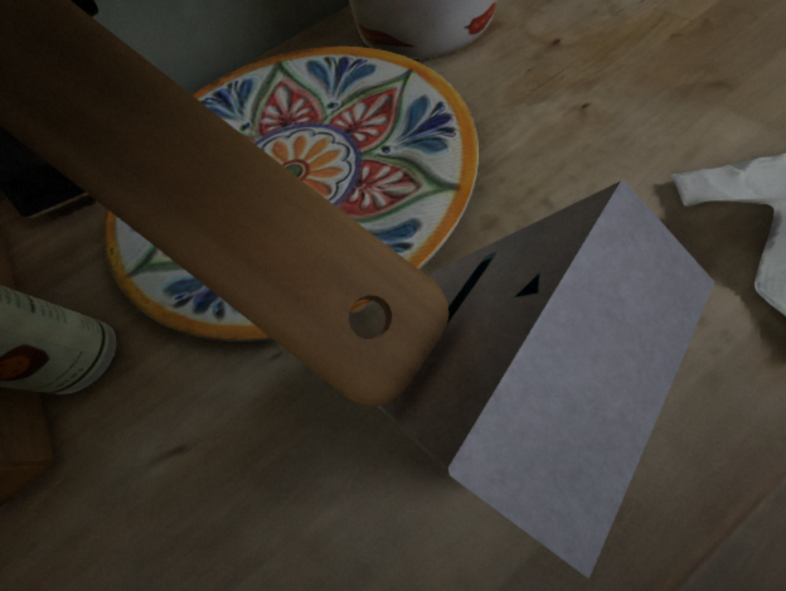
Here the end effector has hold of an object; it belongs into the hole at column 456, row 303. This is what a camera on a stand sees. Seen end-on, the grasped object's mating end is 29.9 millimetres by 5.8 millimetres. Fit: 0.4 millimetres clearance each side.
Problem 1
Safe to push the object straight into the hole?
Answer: Not yet. Tilt the object's back end 2° toward the viewer, pivoting on its leading end. Move the object 15 mm toward the top of the picture and 13 mm away from the viewer. Then slide it straight in.
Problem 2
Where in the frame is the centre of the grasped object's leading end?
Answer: [421, 359]
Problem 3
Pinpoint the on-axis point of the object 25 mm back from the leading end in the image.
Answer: [327, 285]
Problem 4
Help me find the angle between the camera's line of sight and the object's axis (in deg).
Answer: 73
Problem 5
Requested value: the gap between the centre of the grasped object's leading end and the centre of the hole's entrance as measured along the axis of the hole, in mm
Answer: 2
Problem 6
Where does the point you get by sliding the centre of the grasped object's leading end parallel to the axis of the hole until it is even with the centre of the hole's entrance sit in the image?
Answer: [428, 365]
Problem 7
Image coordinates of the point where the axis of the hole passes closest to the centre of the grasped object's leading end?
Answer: [450, 297]
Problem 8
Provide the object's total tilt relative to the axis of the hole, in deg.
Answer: 3
